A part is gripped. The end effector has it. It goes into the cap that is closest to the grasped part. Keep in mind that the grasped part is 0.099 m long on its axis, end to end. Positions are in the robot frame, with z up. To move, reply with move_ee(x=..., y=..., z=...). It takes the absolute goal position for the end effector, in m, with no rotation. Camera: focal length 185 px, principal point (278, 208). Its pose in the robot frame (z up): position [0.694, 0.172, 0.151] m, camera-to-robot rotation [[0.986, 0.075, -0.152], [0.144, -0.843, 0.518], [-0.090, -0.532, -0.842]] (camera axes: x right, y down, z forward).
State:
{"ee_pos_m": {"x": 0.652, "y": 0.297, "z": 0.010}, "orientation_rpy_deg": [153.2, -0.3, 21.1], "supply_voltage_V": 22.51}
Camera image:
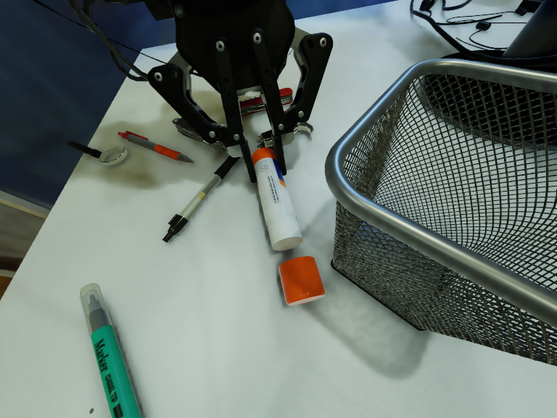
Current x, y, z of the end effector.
{"x": 0.652, "y": 0.297, "z": 0.010}

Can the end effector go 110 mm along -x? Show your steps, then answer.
Now at {"x": 0.652, "y": 0.297, "z": 0.010}
Move by {"x": -0.110, "y": 0.000, "z": 0.000}
x: 0.652 - 0.110 = 0.542
y: 0.297 + 0.000 = 0.297
z: 0.010 + 0.000 = 0.010
=> move_ee(x=0.542, y=0.297, z=0.010)
